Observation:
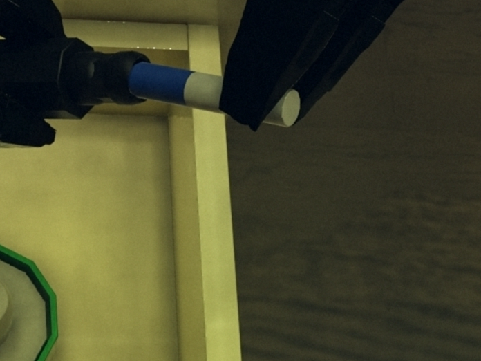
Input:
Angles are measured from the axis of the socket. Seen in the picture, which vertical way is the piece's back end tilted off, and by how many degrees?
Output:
Down, 9°

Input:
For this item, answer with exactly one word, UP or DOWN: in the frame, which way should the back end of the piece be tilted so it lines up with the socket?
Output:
UP

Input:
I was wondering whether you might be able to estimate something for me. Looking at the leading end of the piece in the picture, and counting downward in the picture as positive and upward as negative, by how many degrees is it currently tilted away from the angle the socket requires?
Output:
-9°

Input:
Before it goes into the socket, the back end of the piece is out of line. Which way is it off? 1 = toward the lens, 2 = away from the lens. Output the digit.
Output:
1

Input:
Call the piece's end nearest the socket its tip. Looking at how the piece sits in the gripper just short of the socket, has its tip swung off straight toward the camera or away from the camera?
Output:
Its tip has swung 4° away from the camera.

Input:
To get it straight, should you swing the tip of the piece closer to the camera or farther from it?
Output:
closer

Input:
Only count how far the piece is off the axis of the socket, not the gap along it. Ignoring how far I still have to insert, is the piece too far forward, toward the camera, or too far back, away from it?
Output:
It's too far forward.
